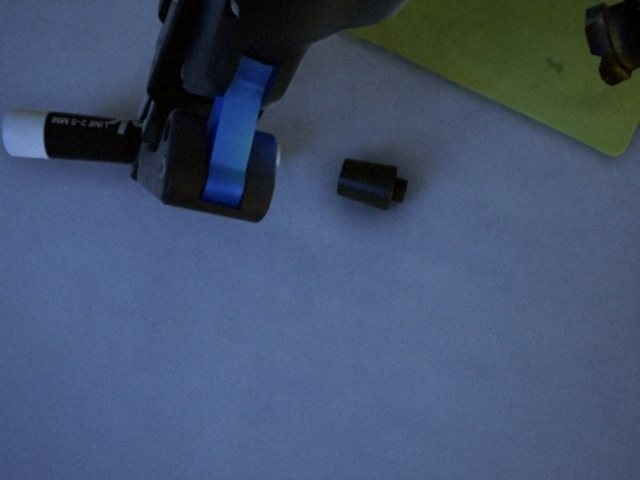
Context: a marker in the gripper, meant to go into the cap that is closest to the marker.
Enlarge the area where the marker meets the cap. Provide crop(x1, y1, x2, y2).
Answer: crop(250, 120, 370, 240)
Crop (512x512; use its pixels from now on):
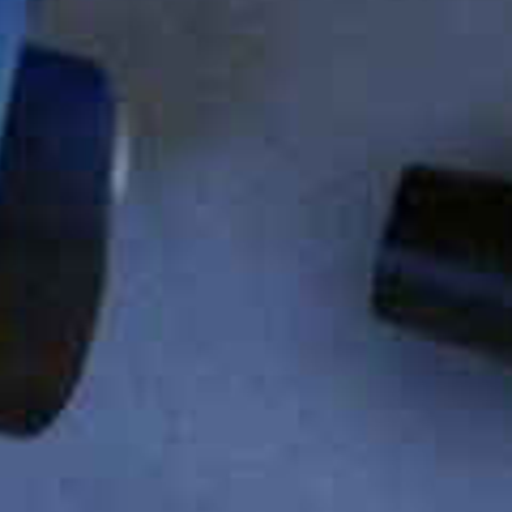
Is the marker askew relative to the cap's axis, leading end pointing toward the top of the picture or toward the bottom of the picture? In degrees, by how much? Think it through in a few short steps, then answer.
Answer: Leading end at (127, 152)
10 mm back along its center line: (27, 143)
If it were straight, that would be at (32, 129)
The difference has a component of 14.6 px toward the bottom of the picture
At about 10.03 px/mm, that's 14.6 / 10.03 = 1.5 mm
Its rear end leans asin(1.5 / 10) = 9° that way, so its leading end points toward the top of the picture
Final answer: 9 deg up
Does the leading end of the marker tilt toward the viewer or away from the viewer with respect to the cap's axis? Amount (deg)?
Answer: 16 deg away
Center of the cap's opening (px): (389, 241)
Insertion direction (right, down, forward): [0.96, 0.24, -0.10]
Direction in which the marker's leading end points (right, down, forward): [0.99, 0.07, 0.15]
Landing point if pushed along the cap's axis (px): (396, 216)
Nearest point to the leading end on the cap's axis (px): (119, 176)
